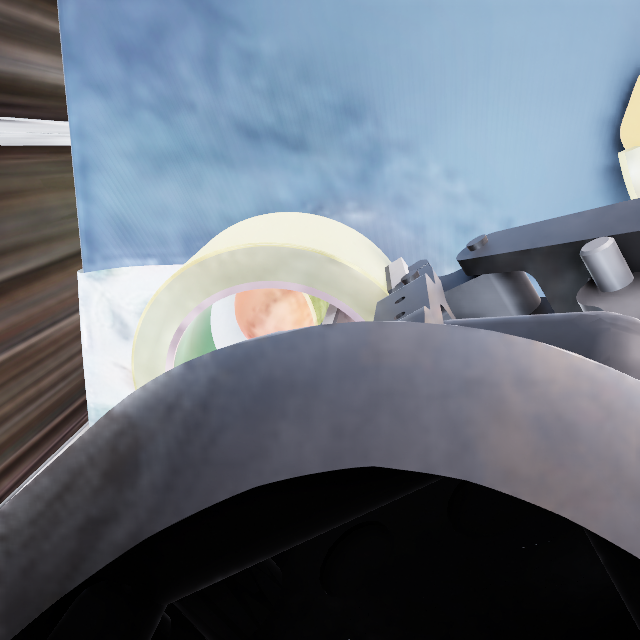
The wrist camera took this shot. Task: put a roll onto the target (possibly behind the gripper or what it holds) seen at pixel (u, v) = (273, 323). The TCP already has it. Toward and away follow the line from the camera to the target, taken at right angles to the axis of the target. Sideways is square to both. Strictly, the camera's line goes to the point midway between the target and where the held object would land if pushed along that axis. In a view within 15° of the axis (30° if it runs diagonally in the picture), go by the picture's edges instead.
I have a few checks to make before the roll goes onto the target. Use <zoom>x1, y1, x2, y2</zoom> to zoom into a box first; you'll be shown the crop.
<zoom>90, 100, 480, 490</zoom>
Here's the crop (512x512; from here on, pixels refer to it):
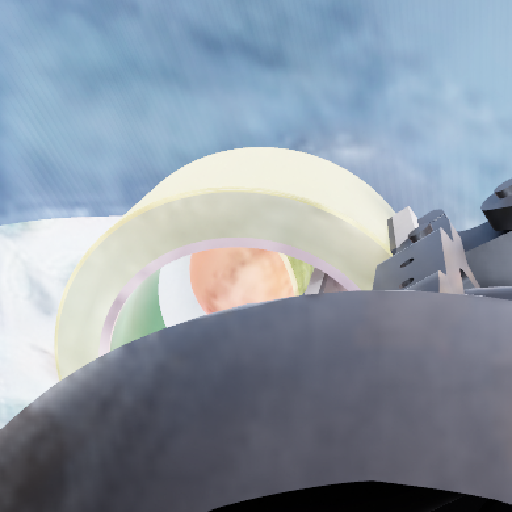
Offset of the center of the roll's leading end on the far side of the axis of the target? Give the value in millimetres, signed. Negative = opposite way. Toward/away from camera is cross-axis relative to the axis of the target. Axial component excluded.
-5
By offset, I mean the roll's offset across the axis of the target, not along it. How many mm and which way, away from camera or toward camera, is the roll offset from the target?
5 mm toward the camera.
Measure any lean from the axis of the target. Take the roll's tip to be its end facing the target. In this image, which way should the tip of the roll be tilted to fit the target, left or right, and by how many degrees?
Right, 4 degrees
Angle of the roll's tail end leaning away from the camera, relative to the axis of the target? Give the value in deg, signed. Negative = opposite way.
2
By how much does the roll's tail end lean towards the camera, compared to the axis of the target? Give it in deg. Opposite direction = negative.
-2
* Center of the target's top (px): [241, 293]
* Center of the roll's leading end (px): [267, 302]
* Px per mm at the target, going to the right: 2.9
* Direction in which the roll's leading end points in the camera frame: [0.06, -0.41, 0.91]
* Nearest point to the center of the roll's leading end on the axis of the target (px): [236, 301]
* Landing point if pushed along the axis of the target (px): [270, 294]
